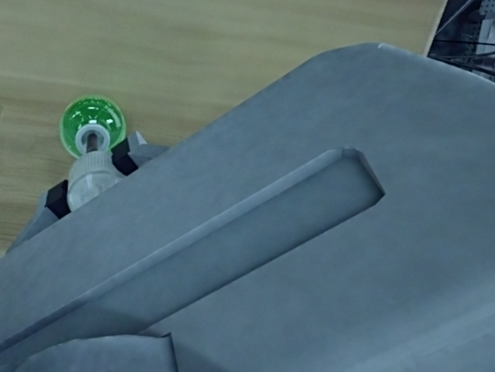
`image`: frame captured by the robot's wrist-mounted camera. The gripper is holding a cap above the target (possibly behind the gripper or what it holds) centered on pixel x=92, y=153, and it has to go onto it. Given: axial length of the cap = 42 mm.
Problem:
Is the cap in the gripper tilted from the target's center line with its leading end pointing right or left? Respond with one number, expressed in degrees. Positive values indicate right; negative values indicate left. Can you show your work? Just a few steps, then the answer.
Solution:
Leading end at (99, 177)
10 mm back along its center line: (99, 189)
If it were straight, that would be at (99, 186)
The difference has a component of 0.1 px right
At about 2.26 px/mm, that's 0.1 / 2.26 = 0.0 mm
Its rear end leans asin(0.0 / 10) = 0° that way
Answer: 0

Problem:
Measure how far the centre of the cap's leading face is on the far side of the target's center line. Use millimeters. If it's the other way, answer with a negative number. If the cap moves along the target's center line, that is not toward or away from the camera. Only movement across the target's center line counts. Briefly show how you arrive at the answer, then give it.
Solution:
Leading end at (99, 177), target at (92, 153)
Gap along the axis ≈ 27.5 mm
Pushed straight on, it lands at (98, 158)
Its miss has a component of 5.0 px farther from the camera
Scale that way ≈ 1.74 px/mm
Offset = 5.0 / 1.74 = 2.9 mm
Answer: 2.9

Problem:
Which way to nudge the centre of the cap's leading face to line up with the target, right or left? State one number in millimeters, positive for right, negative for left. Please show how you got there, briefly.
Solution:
Leading end at (99, 177), target at (92, 153)
Gap along the axis ≈ 27.5 mm
Pushed straight on, it lands at (98, 158)
Its miss has a component of 6.8 px right
Scale that way ≈ 1.84 px/mm
Offset = 6.8 / 1.84 = 3.7 mm
Answer: -3.7

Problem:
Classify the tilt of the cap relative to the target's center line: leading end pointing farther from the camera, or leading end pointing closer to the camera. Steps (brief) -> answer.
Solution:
If it were straight, the cap would be seen about 22° from end-on
It's seen about 31° from end-on
Its rear end leans 31 - 22 = 9° farther from the camera, so its leading end points closer to the camera
Answer: Closer

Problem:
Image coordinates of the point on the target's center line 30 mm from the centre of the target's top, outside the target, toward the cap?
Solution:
(91, 173)

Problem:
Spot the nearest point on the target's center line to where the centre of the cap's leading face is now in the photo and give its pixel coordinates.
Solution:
(91, 171)
